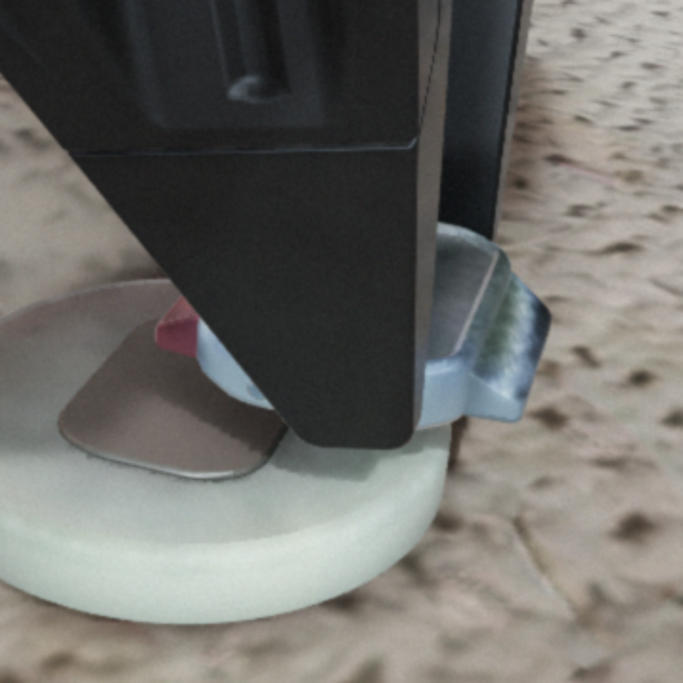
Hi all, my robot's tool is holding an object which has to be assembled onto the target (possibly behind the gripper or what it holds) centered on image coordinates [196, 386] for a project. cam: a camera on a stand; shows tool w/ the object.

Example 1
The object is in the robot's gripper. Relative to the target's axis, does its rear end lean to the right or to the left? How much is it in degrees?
Left, 0.5°
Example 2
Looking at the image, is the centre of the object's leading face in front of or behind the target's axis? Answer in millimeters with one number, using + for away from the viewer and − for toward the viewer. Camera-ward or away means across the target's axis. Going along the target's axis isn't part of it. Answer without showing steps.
0.2
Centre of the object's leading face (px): [359, 340]
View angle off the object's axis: 60.0°
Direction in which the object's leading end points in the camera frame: [-0.09, 0.84, 0.53]
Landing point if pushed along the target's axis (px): [353, 395]
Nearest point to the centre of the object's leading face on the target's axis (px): [198, 330]
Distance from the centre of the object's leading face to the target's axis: 16.9 mm
